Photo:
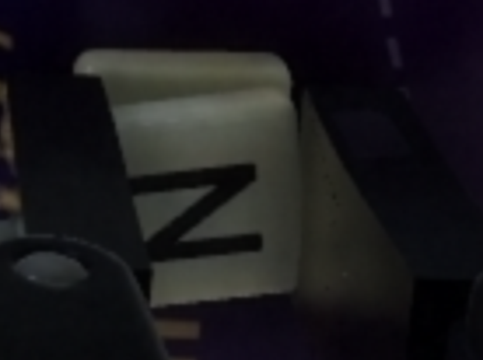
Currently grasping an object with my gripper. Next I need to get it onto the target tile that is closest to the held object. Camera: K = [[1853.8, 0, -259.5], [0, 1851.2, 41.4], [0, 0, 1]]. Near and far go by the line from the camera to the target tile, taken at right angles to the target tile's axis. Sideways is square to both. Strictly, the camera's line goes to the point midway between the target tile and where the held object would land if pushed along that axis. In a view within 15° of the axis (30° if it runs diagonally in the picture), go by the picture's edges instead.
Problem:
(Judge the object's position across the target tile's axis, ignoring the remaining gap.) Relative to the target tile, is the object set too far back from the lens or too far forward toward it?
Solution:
Too far back from the lens, 2.4 mm.
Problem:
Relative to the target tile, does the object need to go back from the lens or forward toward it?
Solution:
Forward toward the lens, 2.4 mm.
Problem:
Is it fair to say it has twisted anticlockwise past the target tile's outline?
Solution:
Yes
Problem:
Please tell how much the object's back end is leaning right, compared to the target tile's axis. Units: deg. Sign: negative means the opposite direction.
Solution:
-1.0
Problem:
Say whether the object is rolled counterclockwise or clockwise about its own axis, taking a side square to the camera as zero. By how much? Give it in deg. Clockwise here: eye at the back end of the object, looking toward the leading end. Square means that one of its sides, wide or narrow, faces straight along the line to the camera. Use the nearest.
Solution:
clockwise, 9.5 degrees
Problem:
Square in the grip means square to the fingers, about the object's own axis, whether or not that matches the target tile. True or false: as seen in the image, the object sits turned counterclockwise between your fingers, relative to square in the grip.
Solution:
True
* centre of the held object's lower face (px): (189, 190)
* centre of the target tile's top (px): (178, 164)
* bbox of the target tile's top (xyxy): [66, 65, 296, 259]
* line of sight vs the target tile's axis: 27.0 degrees
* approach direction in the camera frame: [0.07, -0.37, 0.93]
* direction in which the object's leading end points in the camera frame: [0.09, -0.38, 0.92]
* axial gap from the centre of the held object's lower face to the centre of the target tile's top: 0.10 cm
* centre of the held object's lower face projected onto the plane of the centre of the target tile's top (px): (187, 186)
